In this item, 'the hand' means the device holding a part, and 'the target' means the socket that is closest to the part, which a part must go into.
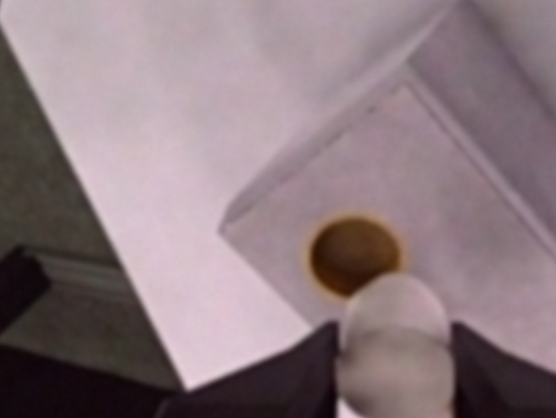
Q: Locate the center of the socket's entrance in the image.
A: [354, 259]
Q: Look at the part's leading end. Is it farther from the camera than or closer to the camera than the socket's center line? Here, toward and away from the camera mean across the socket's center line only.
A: farther
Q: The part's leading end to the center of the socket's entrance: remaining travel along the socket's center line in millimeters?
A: 24.1 mm
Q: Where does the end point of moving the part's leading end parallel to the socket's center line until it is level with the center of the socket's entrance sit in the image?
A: [395, 270]
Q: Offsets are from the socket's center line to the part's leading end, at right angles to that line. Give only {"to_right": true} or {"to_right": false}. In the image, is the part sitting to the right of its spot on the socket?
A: {"to_right": true}
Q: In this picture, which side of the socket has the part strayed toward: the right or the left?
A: It has strayed toward the right.
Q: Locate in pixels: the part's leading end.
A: [395, 317]
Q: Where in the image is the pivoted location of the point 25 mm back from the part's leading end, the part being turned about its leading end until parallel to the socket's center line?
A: [395, 376]
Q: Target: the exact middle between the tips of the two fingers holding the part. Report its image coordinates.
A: [394, 344]
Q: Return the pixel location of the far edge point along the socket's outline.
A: [353, 299]
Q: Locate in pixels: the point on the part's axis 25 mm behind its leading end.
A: [395, 375]
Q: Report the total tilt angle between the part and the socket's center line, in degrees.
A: 1°
